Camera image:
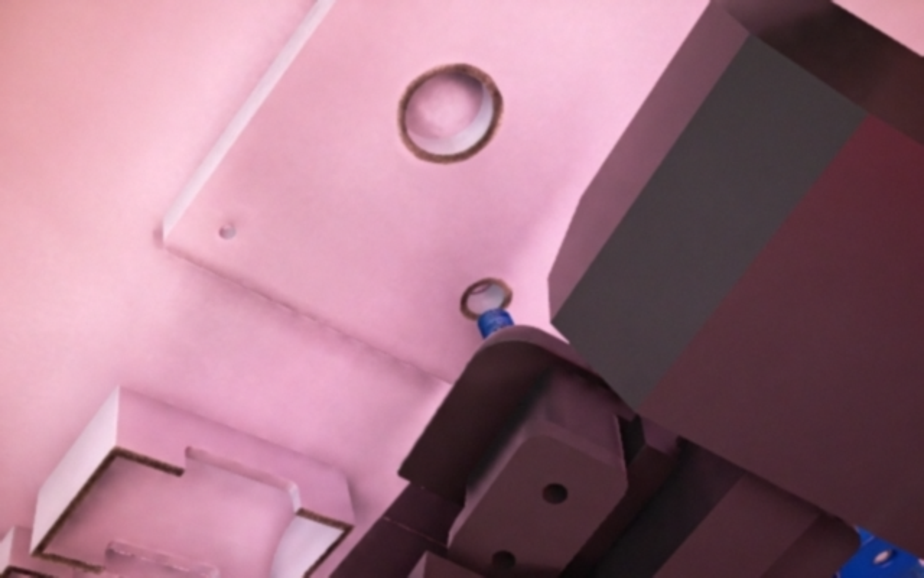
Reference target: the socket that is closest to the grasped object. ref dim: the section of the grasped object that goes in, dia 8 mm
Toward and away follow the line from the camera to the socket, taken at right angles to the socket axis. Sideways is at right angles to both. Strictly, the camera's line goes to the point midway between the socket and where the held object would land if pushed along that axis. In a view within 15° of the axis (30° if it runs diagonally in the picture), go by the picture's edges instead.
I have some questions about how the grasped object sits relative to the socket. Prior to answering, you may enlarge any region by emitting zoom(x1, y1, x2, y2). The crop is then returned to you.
zoom(430, 250, 580, 400)
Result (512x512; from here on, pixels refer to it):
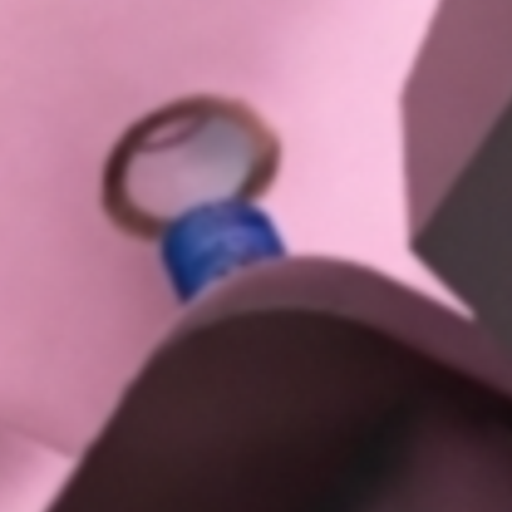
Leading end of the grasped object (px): (217, 242)
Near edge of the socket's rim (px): (168, 123)
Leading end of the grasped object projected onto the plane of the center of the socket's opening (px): (202, 209)
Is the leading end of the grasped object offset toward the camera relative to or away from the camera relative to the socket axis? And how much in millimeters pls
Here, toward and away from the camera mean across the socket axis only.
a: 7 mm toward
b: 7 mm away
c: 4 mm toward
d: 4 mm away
d
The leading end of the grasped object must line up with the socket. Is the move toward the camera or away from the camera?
Toward
